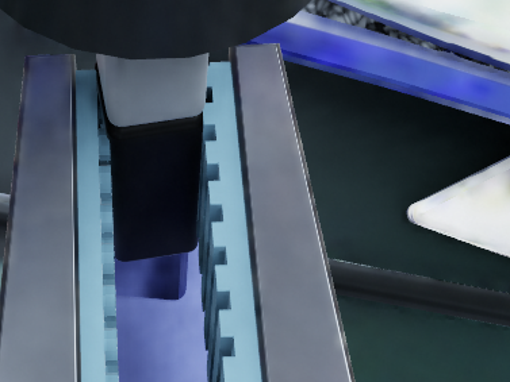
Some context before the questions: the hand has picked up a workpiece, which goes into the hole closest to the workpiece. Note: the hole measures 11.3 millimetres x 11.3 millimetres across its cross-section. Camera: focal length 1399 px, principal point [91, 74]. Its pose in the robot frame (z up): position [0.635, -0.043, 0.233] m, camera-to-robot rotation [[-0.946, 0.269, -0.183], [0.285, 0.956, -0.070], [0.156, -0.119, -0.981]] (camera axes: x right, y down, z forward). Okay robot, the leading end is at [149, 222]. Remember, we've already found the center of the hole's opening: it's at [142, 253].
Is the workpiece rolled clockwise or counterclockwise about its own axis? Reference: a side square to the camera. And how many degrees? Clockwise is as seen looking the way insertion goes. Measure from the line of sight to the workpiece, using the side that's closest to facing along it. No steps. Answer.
Counterclockwise, 10°

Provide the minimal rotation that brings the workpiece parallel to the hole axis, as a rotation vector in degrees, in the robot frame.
[-6, -2, -1]

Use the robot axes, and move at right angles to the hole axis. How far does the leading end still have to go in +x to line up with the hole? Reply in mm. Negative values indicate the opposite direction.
-1.3

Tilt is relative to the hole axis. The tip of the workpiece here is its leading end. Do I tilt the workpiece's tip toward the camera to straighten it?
No.

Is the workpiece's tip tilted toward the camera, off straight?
Yes.

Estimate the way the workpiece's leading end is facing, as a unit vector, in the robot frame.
[-0.04, 0.48, -0.88]

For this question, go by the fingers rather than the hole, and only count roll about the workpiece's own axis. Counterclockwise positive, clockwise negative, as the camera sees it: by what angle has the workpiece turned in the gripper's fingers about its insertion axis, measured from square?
7°

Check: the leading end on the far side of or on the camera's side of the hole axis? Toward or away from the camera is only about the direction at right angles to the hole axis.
Camera's side

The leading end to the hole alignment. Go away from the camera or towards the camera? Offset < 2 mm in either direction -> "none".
Away

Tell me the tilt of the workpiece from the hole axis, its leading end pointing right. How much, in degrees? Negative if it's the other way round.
5

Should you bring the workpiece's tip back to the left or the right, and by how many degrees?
The left, 5°

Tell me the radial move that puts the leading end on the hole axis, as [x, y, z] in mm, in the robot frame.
[-1.3, -2.5, -1.0]

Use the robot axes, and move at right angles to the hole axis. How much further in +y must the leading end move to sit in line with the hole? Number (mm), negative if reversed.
-2.5

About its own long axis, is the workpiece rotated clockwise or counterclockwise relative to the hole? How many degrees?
Counterclockwise, 13°

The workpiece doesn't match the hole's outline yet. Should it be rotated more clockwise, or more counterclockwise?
It should be rotated more clockwise.
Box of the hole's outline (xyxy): [92, 207, 190, 301]
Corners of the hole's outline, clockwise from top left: [100, 207], [190, 215], [185, 301], [92, 292]
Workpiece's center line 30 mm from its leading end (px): [150, 73]
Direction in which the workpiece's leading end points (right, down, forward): [0.03, 0.55, 0.83]
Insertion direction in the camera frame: [-0.04, 0.47, 0.88]
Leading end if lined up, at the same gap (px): [152, 197]
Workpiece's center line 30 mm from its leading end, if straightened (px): [173, 98]
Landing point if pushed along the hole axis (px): [139, 276]
